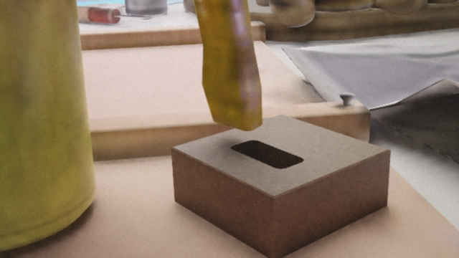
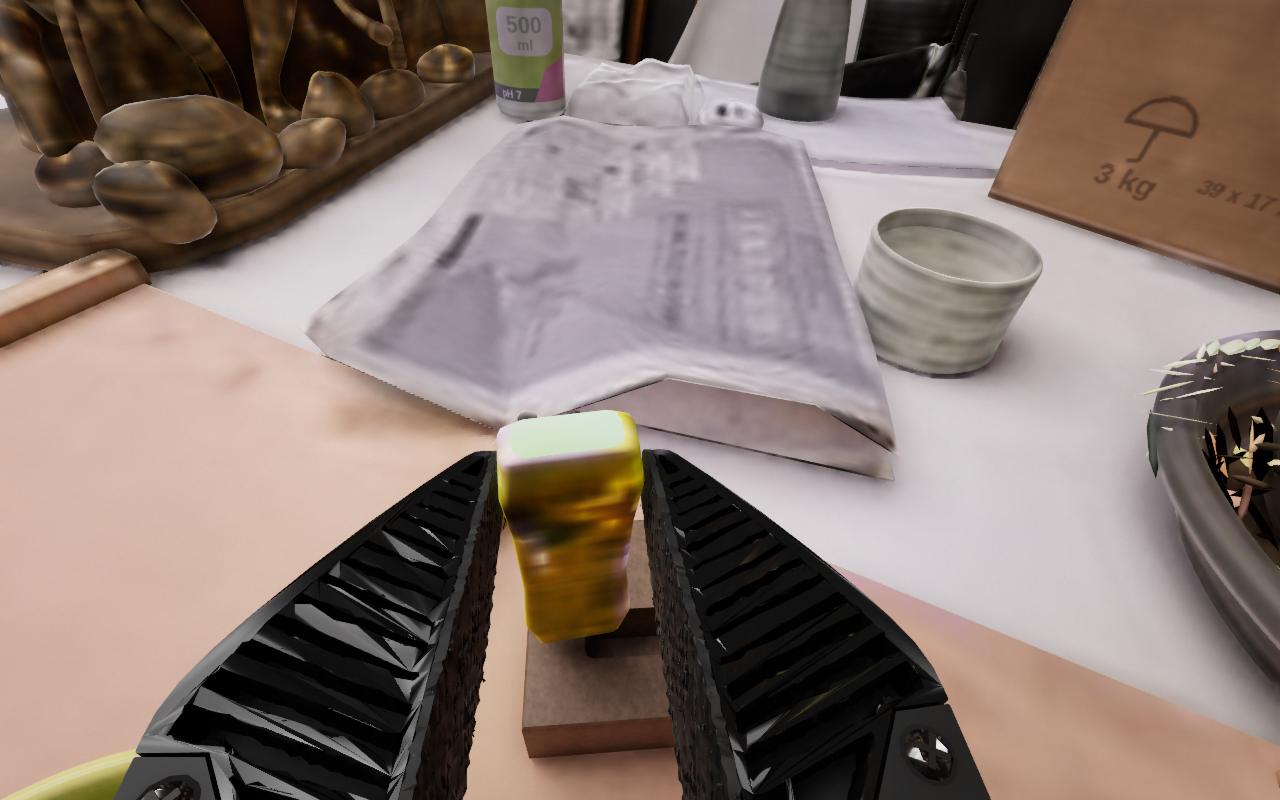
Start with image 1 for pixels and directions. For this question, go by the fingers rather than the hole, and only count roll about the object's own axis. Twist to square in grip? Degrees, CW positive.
+7°
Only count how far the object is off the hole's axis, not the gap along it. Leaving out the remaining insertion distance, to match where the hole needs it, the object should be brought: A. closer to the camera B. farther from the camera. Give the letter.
A
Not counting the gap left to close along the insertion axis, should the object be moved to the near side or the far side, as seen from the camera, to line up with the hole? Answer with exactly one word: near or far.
near
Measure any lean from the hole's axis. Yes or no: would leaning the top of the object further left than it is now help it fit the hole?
no
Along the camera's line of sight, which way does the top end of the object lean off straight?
Toward the camera
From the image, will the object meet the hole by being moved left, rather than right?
No
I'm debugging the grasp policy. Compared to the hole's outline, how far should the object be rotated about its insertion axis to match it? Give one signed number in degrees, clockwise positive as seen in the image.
7°
